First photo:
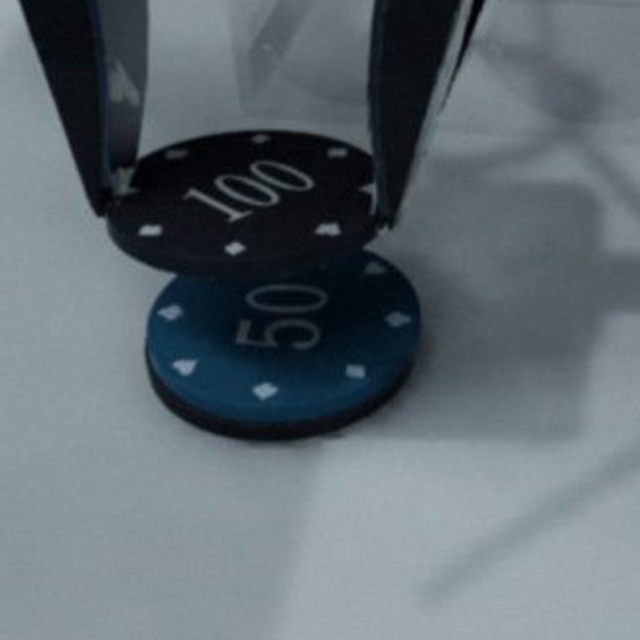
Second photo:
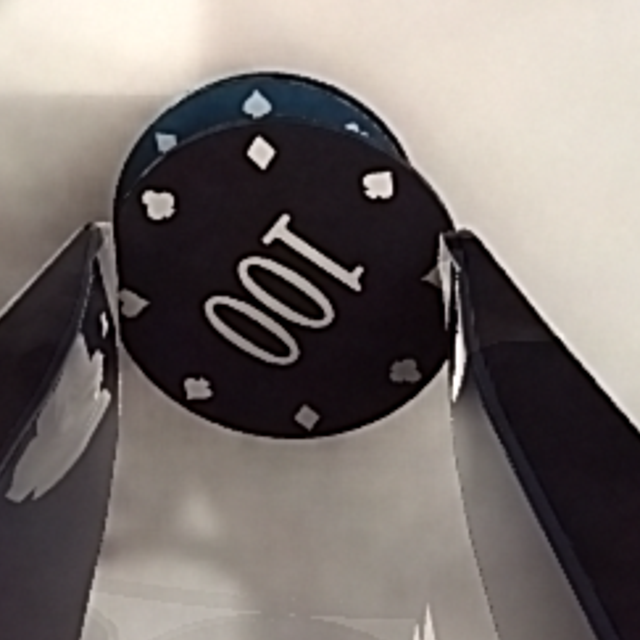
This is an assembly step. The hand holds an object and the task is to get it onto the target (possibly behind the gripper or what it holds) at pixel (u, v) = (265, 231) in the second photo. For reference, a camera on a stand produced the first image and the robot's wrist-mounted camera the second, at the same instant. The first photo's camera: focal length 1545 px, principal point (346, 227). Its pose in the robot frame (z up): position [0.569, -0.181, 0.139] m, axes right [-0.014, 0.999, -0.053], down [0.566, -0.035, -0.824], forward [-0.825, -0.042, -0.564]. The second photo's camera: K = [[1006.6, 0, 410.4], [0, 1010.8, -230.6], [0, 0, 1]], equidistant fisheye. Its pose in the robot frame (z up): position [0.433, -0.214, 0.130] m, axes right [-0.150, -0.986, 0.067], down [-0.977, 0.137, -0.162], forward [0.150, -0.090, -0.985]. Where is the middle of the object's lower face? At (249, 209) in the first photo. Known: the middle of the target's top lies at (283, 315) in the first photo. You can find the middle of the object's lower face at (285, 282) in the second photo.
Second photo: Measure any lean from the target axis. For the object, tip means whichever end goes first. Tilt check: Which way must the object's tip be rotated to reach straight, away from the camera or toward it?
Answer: The tip must be rotated 6° away from the camera.
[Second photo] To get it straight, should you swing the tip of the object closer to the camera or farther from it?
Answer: farther
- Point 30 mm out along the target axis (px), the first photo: (265, 130)
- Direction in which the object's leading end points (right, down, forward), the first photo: [0.03, 0.88, 0.47]
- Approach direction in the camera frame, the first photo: [0.05, 0.82, 0.56]
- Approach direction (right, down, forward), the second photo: [-0.07, 0.16, 0.98]
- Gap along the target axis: 17 mm
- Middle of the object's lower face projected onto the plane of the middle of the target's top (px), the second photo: (292, 236)
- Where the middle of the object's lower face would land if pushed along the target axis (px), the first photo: (260, 310)
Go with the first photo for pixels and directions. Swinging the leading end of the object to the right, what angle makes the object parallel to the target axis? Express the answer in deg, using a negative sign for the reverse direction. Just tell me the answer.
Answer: 2
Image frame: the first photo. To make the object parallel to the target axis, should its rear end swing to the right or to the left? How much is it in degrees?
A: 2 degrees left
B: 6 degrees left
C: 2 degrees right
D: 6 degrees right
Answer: A
